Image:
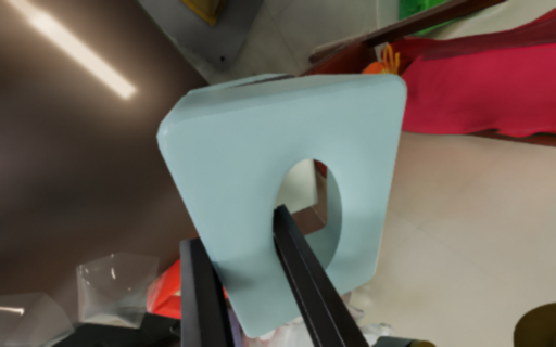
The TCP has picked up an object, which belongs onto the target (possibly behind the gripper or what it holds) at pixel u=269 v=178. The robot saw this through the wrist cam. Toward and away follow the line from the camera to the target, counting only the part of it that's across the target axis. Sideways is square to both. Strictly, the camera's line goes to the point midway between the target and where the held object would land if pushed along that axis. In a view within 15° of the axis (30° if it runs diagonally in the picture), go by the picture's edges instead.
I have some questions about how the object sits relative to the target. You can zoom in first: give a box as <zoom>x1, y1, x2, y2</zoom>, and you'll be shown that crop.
<zoom>110, 20, 390, 300</zoom>
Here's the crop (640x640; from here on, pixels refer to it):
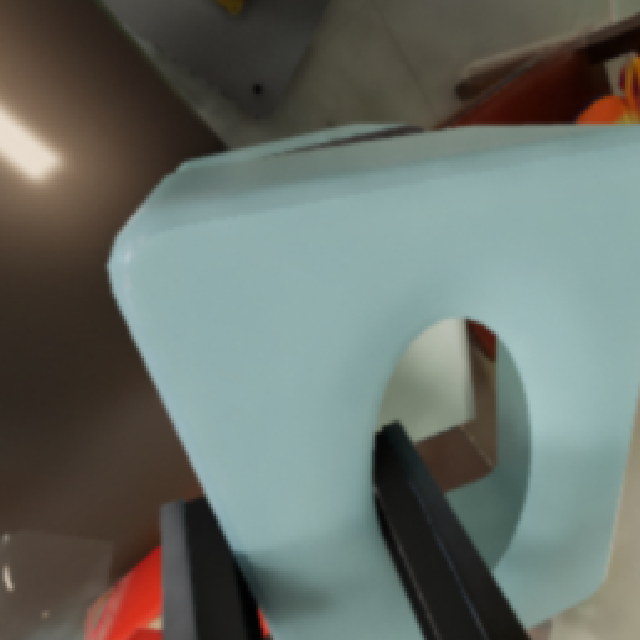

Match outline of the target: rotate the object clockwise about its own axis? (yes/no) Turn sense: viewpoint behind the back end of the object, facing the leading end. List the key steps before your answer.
Across its leading end, its midline runs from (229, 415) to (500, 334)
Matched to the target, that would run from (232, 423) to (500, 327)
So it's rolled about 4° clockwise
Answer: No

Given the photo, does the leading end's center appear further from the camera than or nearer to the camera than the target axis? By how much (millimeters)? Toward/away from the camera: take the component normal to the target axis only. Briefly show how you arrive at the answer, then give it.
Leading end at (376, 371), target at (364, 361)
Gap along the axis ≈ 3.8 mm
Pushed straight on, it lands at (373, 367)
Its miss has a component of 9.8 px further from the camera
Scale that way ≈ 2.13 px/mm
Offset = 9.8 / 2.13 = 4.6 mm
Answer: 4.6 mm further

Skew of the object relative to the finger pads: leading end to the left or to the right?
Right

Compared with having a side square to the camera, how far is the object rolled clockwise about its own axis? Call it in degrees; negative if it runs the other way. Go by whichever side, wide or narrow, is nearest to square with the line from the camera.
23
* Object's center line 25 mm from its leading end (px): (399, 403)
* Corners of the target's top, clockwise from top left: (190, 272), (454, 199), (477, 419), (289, 496)
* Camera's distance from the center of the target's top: 16.2 cm
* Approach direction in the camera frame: [-0.34, -0.40, 0.85]
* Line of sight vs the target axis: 31°
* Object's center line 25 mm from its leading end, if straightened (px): (399, 404)
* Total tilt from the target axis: 1°
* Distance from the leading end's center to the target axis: 4.8 mm
